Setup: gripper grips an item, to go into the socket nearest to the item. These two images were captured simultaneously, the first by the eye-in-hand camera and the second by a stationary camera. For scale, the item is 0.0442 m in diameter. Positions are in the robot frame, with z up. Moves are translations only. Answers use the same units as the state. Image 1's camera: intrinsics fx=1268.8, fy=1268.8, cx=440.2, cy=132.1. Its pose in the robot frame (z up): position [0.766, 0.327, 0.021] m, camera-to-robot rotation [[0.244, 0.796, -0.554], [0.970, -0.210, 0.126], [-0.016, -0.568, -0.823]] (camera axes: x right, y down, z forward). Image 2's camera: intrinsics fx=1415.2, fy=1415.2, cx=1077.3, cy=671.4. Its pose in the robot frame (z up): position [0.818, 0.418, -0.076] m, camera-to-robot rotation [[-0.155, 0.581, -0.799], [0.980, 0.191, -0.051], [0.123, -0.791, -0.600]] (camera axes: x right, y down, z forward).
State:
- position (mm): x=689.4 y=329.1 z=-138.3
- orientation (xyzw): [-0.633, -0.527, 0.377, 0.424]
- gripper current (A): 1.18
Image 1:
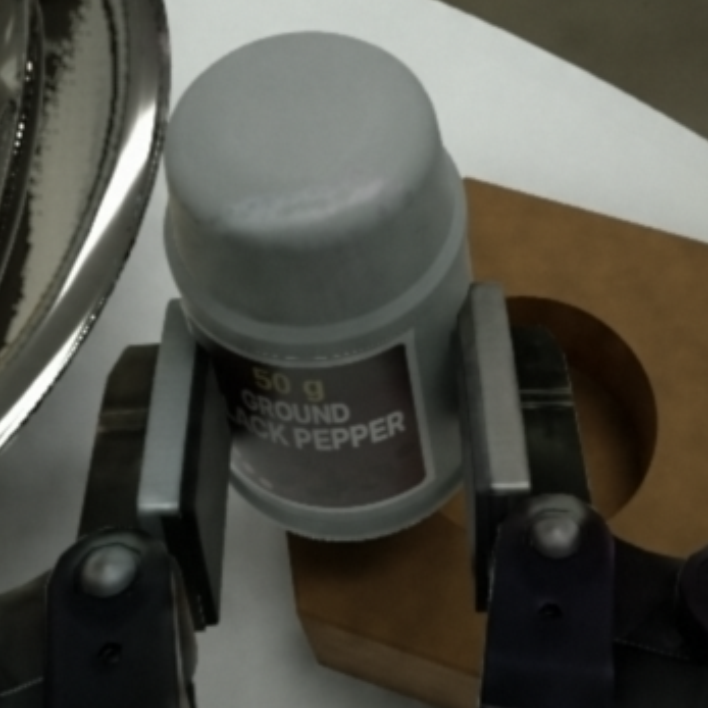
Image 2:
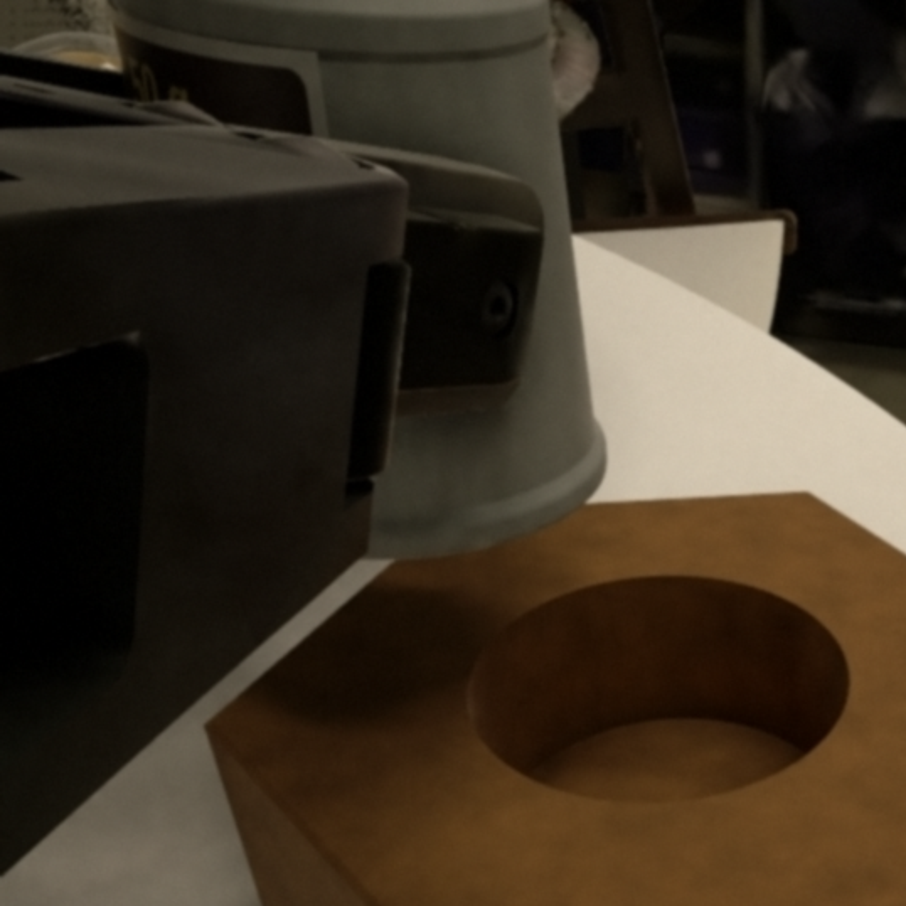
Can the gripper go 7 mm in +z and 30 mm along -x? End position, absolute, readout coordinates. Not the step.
x=659.4 y=329.1 z=-131.3
